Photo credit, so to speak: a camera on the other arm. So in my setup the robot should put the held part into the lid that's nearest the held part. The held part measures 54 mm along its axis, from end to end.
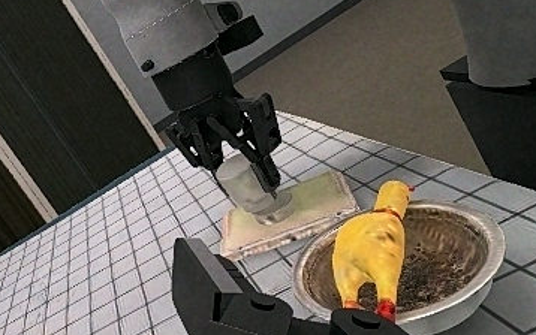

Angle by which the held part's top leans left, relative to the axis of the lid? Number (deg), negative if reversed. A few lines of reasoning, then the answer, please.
Bottom at (259, 200)
50 mm back along its center line: (236, 167)
If it were straight, that would be at (237, 165)
The difference has a component of 2.7 px left
At about 0.94 px/mm, that's 2.7 / 0.94 = 2.9 mm
Its top leans asin(2.9 / 50) = 3° that way, so its bottom points right
So: 3

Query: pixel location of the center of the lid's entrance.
(271, 203)

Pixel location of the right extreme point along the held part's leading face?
(276, 190)

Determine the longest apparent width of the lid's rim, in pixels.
40

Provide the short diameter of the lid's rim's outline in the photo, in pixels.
18

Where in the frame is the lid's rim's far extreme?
(266, 195)

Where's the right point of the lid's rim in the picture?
(289, 194)

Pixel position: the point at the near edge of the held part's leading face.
(264, 208)

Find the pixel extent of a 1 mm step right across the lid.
1.0

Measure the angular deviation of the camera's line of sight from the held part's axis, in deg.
61

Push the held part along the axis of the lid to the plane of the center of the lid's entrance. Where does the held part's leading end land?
(262, 204)
